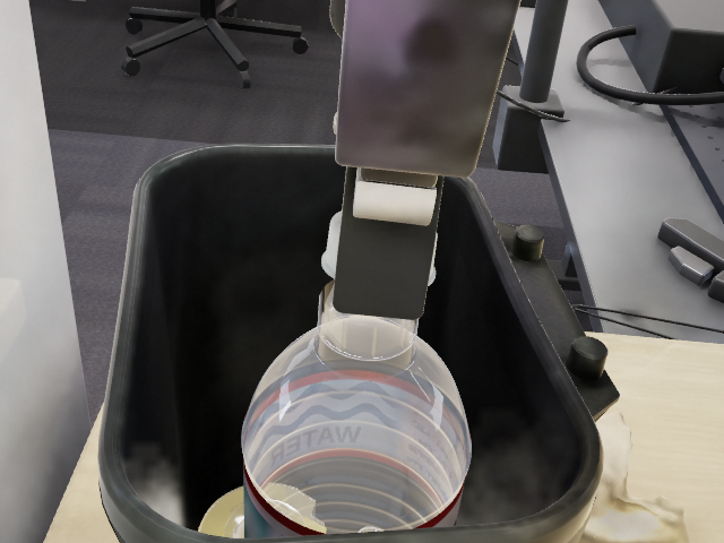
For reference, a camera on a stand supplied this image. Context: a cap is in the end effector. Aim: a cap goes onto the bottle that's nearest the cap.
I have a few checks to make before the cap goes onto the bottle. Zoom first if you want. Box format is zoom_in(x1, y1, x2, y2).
zoom_in(290, 170, 460, 340)
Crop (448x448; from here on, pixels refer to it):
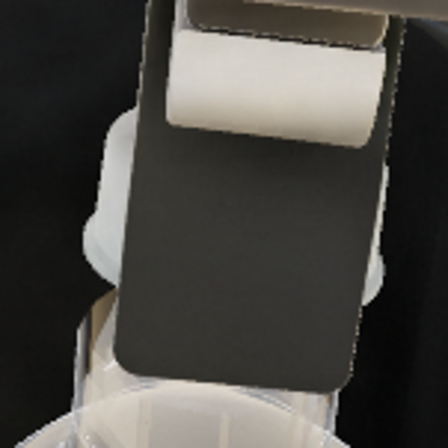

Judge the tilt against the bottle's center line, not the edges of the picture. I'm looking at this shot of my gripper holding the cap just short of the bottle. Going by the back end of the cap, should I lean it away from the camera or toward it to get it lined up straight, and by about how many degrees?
Toward the camera, 12°

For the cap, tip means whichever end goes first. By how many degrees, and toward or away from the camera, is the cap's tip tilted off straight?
12 degrees, toward the camera.

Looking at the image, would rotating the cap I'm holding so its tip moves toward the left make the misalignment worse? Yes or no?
Yes

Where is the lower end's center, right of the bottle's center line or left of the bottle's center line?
Right

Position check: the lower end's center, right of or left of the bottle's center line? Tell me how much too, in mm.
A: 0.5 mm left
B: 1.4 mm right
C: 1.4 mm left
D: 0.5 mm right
B

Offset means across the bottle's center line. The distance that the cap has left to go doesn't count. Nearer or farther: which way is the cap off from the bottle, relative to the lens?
Farther

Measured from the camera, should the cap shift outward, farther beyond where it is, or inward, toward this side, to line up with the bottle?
Inward

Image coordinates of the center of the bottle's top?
x=210, y=344

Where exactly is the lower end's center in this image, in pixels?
x=232, y=260

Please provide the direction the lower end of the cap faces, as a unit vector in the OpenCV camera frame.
[-0.12, 0.91, 0.40]

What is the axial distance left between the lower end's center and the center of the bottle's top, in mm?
3.5 mm

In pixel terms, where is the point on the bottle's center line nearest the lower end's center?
x=213, y=314

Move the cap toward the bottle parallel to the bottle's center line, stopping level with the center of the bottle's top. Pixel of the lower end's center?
x=229, y=289
